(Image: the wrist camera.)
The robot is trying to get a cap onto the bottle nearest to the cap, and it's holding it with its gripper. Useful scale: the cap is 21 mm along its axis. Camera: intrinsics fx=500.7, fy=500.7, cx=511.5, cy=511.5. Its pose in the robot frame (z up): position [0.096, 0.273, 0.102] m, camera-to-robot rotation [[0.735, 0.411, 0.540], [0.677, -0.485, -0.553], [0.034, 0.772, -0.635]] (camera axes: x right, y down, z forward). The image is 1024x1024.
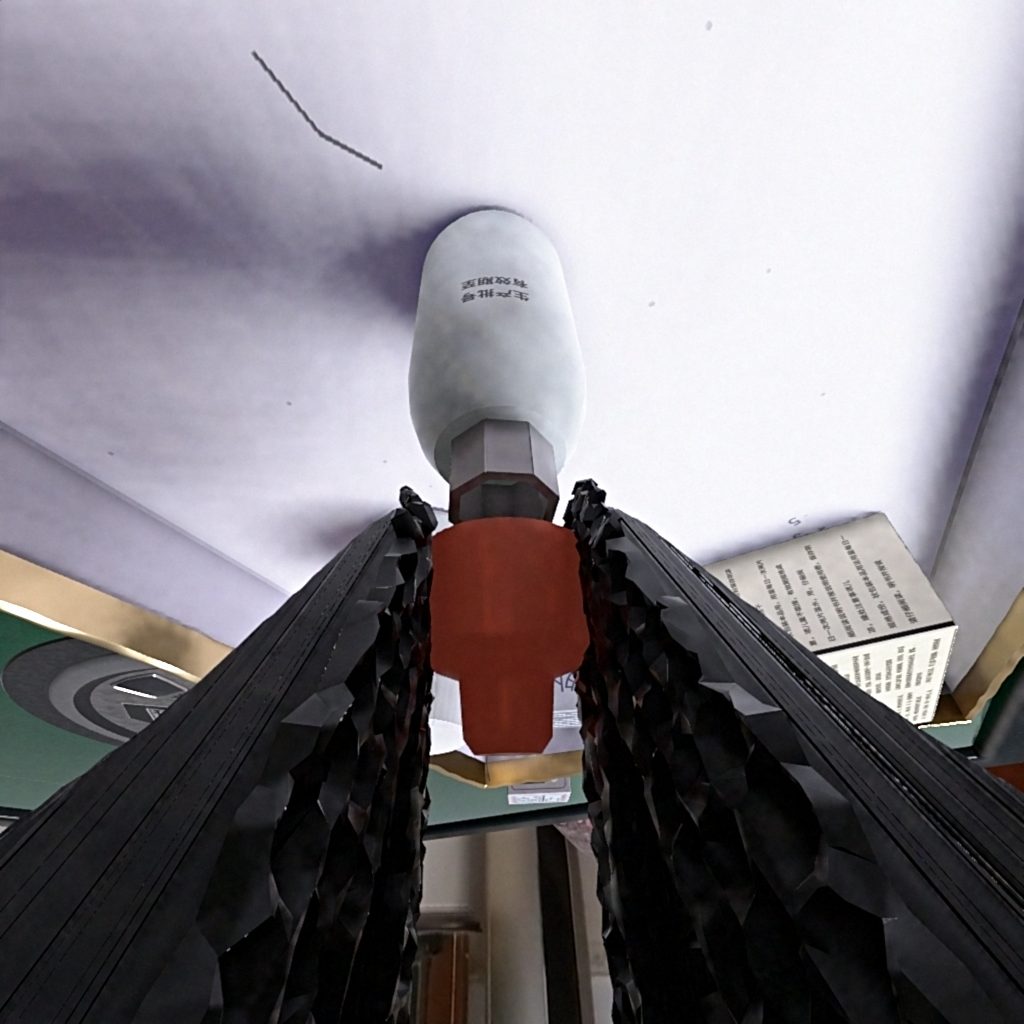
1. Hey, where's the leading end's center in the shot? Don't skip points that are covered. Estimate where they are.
(504, 553)
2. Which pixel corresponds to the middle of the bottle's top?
(502, 509)
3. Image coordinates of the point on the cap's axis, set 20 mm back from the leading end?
(507, 742)
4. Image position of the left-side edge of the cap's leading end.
(422, 555)
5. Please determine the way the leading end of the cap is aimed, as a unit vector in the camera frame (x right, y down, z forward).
[-0.03, -0.88, 0.47]
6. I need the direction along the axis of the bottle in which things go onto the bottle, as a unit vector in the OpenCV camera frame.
[-0.03, -0.77, 0.63]
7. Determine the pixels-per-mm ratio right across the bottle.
8.0
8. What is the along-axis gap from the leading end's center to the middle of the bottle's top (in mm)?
6 mm
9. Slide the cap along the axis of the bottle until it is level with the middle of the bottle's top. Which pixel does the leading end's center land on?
(502, 511)
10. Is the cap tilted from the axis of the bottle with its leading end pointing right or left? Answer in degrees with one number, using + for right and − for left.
1
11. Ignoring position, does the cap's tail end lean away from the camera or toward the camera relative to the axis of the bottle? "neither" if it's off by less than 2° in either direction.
away
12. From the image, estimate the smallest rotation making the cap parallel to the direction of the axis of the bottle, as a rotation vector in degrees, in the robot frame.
[-9, -7, 0]
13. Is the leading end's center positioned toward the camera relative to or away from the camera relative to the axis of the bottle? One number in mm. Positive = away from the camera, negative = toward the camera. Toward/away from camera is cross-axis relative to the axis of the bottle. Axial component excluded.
0
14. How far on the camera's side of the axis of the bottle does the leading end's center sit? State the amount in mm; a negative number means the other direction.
0
